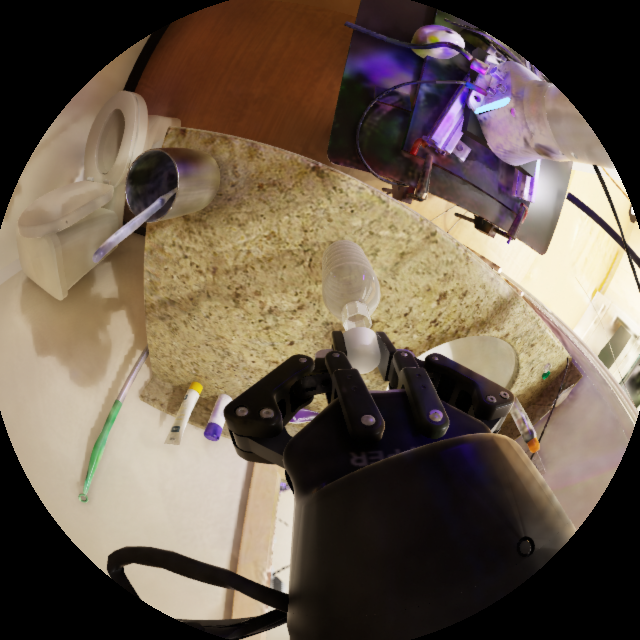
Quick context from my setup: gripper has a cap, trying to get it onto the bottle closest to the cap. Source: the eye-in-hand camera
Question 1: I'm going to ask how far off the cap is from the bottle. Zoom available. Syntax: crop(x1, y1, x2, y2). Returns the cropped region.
crop(310, 270, 410, 370)
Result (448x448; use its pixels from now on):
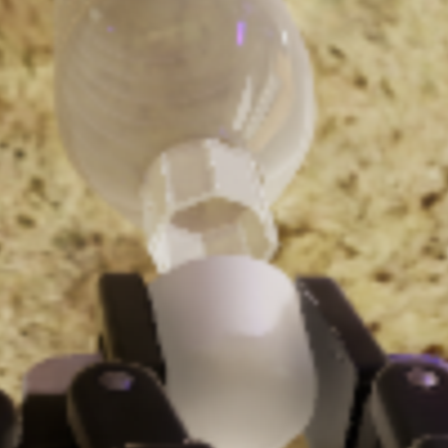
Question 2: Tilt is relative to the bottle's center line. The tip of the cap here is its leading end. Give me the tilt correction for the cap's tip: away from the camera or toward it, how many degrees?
Away from the camera, 7.0°
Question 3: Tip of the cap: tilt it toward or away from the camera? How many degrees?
Away, 7.0°
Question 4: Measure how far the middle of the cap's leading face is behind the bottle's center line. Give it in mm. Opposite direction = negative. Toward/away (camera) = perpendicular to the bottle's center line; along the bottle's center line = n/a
4.5
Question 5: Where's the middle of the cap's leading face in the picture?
(215, 317)
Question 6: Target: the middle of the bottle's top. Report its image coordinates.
(213, 245)
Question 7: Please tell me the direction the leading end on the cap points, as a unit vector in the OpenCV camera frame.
[-0.01, -0.64, 0.76]
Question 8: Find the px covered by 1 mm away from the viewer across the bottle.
4.7
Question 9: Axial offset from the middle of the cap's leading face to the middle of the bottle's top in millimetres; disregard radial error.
13.9 mm
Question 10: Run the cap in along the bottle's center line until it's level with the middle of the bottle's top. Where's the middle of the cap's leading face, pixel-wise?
(207, 268)
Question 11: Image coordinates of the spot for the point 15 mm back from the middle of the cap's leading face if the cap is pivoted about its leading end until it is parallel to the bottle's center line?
(225, 377)
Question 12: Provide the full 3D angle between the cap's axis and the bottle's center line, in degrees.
7.0
